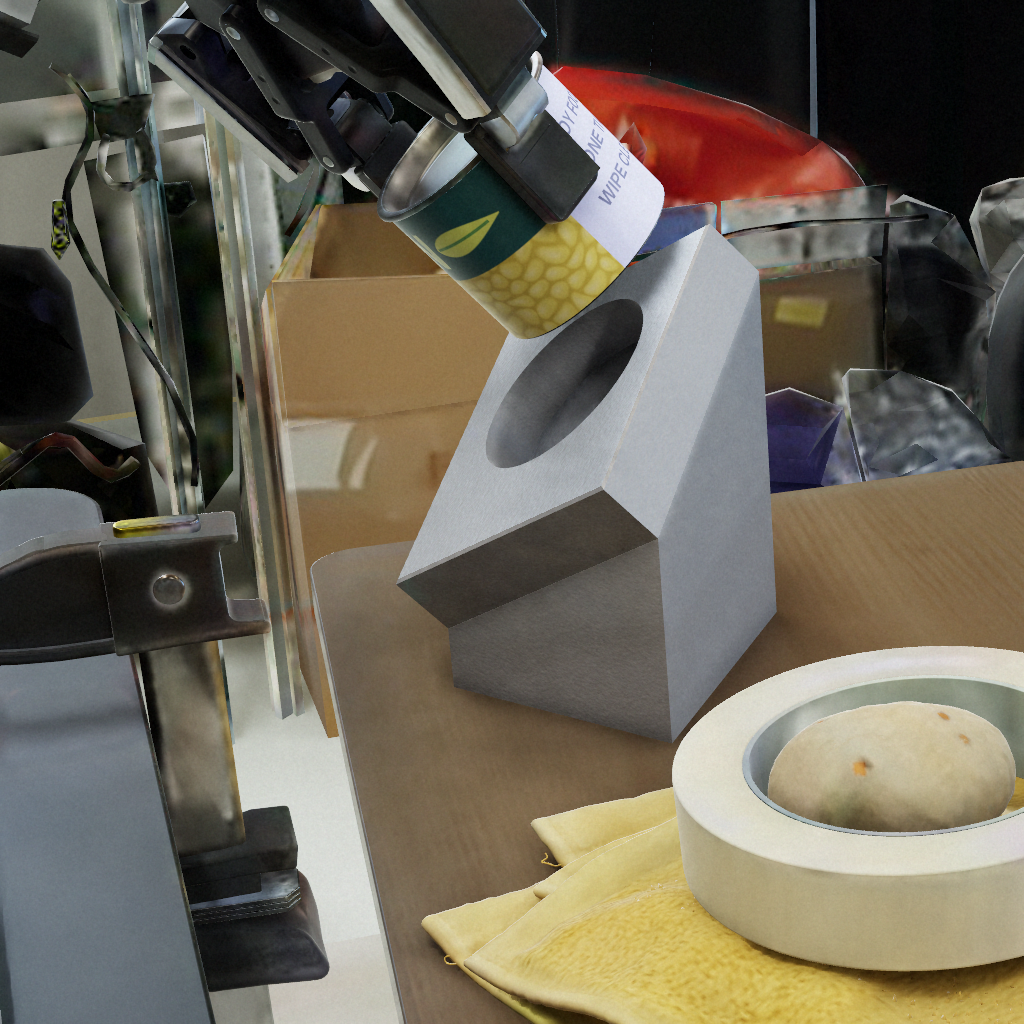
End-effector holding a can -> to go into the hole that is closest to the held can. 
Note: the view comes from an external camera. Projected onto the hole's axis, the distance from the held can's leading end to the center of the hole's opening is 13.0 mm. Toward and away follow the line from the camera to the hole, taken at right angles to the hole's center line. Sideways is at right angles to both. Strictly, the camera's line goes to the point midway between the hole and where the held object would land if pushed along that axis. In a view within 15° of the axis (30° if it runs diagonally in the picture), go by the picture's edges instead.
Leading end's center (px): [587, 259]
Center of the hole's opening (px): [563, 382]
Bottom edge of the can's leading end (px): [514, 336]
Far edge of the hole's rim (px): [536, 355]
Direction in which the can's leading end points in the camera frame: [0.69, 0.63, 0.37]
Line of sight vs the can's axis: 71.1°
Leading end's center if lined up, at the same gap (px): [532, 354]
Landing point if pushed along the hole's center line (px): [616, 287]

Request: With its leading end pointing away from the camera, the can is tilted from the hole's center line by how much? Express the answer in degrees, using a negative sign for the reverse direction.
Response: -1.1

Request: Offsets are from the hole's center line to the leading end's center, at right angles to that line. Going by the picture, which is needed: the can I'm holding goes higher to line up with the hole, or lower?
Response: lower

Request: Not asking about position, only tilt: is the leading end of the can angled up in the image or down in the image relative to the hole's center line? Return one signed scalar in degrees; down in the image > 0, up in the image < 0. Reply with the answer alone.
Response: 0.9

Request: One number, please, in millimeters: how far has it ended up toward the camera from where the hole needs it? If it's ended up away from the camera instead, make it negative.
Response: -20.7 mm

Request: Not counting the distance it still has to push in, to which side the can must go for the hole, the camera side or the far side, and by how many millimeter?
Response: To the camera side, 20.7 mm.
